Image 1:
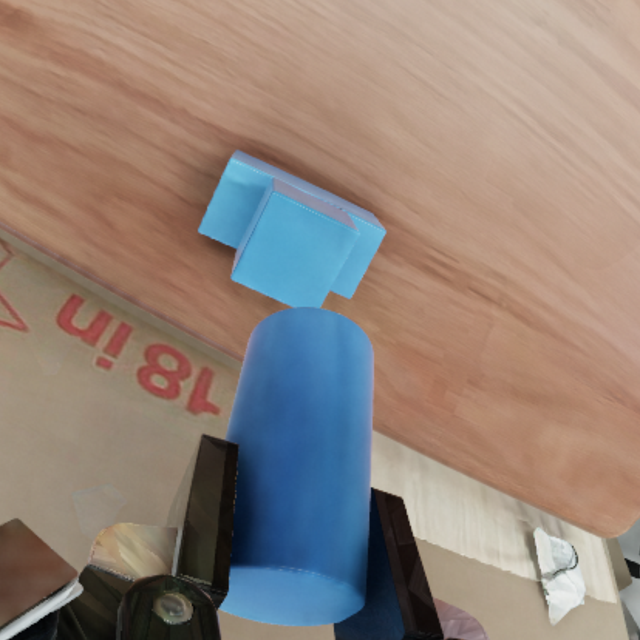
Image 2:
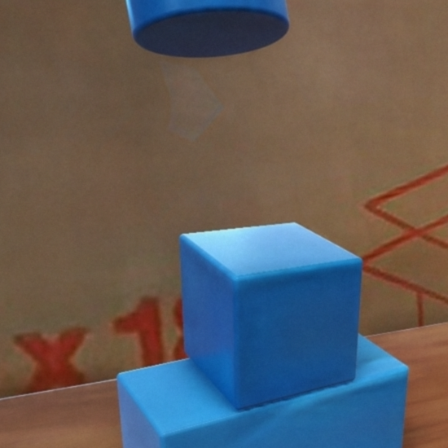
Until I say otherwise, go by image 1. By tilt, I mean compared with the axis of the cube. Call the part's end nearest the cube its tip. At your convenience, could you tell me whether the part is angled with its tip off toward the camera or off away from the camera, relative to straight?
Toward
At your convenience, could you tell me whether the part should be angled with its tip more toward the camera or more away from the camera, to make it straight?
Away
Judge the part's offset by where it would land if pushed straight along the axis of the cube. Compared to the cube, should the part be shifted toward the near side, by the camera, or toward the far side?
Toward the near side, 12.2 mm.
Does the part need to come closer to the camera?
Yes.
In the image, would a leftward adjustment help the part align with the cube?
Yes
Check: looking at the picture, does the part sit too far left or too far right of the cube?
Too far right
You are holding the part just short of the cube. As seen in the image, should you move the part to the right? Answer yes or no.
No
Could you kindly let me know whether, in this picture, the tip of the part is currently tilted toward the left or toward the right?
The tip is tilted toward the right.
